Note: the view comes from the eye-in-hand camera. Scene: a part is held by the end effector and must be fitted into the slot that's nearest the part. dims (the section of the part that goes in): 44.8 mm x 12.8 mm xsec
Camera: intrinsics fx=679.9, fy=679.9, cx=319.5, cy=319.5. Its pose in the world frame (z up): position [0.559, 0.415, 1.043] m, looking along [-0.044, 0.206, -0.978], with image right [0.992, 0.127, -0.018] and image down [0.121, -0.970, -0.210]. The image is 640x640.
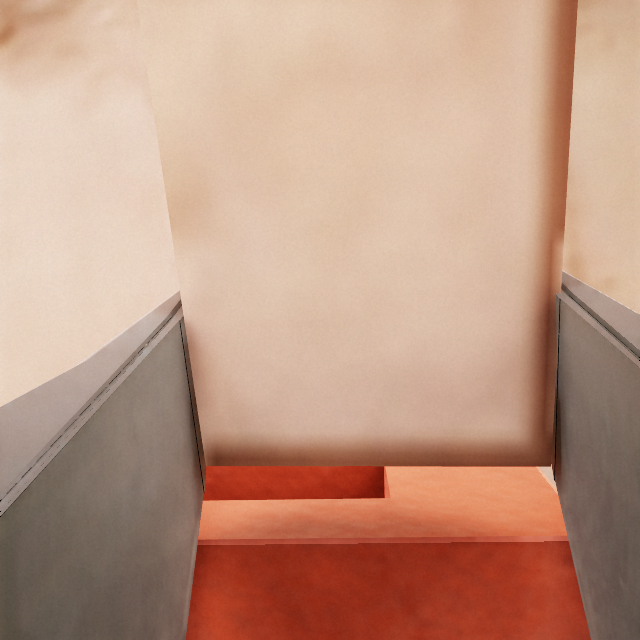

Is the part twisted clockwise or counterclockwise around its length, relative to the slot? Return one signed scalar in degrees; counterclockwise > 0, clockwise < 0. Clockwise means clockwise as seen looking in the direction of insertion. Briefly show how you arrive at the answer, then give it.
Across its leading end, its midline runs from (217, 457) to (538, 450)
Matched to the slot, that would run from (215, 459) to (537, 448)
So it's rolled about 2° clockwise
Final answer: -2
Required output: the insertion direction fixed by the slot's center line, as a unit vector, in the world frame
[0.14, -0.93, -0.34]
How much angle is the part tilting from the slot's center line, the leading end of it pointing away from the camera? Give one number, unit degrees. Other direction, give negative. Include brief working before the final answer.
If it were straight, the part would be seen about 71° from end-on
It's seen about 72° from end-on
Its tail end leans 72 - 71 = 1° away from the camera, so its leading end points toward the camera
Final answer: -1
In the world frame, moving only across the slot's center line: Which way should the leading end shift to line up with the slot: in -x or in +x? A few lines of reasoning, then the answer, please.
Move right ≈ -20.2 mm, along [0.98, 0.17, -0.05]
Move away from the camera ≈ 23.1 mm, along [-0.10, 0.33, -0.94]
x: -20.2 × 0.98 + 23.1 × -0.1 = -22.1 mm
Final answer: -x
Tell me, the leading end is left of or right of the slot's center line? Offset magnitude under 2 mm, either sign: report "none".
right
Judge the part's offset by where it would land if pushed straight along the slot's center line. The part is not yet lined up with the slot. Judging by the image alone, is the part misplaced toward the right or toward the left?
Toward the right
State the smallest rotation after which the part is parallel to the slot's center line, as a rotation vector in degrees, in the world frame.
[1, 1, -1]
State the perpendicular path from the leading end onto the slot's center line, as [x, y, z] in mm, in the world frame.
[-22.2, 4.3, -20.7]
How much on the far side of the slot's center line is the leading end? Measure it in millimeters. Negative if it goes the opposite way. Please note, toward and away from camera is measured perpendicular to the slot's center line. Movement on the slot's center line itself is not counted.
-23.1
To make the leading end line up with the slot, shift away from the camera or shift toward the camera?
away
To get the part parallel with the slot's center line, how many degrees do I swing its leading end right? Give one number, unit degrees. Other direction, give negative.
-1
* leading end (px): (375, 454)
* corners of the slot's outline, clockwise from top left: (114, 463), (384, 459), (390, 498), (78, 502)
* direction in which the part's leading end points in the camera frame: [0.05, 0.99, 0.12]
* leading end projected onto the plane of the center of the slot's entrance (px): (376, 536)
